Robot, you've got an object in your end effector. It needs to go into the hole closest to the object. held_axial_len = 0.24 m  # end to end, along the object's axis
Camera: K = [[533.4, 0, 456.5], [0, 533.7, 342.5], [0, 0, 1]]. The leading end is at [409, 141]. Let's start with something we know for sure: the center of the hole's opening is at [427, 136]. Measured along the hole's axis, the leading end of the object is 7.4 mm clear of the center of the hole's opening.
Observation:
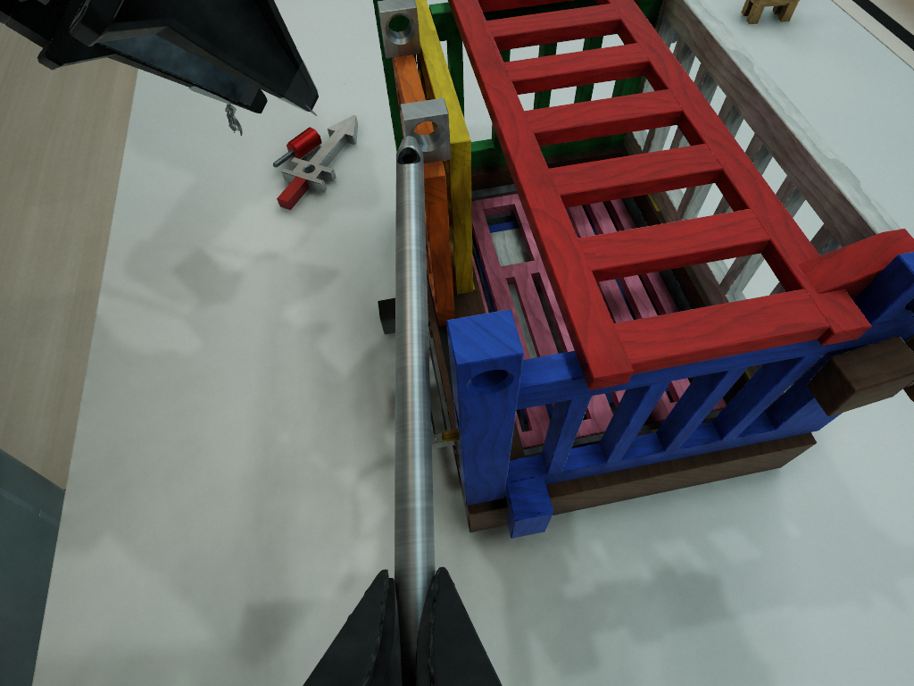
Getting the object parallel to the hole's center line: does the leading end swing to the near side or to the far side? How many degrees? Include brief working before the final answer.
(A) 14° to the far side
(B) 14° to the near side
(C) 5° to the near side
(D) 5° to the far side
If it were straight, the object would be seen about 37° from end-on
It's seen about 42° from end-on
Its rear end leans 42 - 37 = 5° to the far side, so its leading end points to the near side
=> D
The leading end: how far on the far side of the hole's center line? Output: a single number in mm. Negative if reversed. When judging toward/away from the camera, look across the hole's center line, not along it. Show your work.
Leading end at [409, 141], hole at [427, 136]
Gap along the axis ≈ 7.4 mm
Pushed straight in, it lands at [406, 126]
Its miss has a component of 14.6 px to the near side
Scale that way ≈ 2.81 px/mm
Offset = 14.6 / 2.81 = 5.2 mm
=> -5.2
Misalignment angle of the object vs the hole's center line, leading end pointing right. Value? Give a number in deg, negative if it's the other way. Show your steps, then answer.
Leading end at [409, 141]
50 mm back along its center line: [411, 281]
If it were straight, that would be at [437, 267]
The difference has a component of 29.5 px left
At about 3.96 px/mm, that's 29.5 / 3.96 = 7.4 mm
Its rear end leans asin(7.4 / 50) = 9° that way, so its leading end points right
=> 9
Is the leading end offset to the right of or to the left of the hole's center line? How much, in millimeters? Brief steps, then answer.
Leading end at [409, 141], hole at [427, 136]
Gap along the axis ≈ 7.4 mm
Pushed straight in, it lands at [406, 126]
Its miss has a component of 18.8 px left
Scale that way ≈ 3.23 px/mm
Offset = 18.8 / 3.23 = 5.8 mm
=> left, 5.8 mm
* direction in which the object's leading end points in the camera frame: [-0.05, -0.89, 0.46]
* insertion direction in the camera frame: [-0.19, -0.83, 0.53]
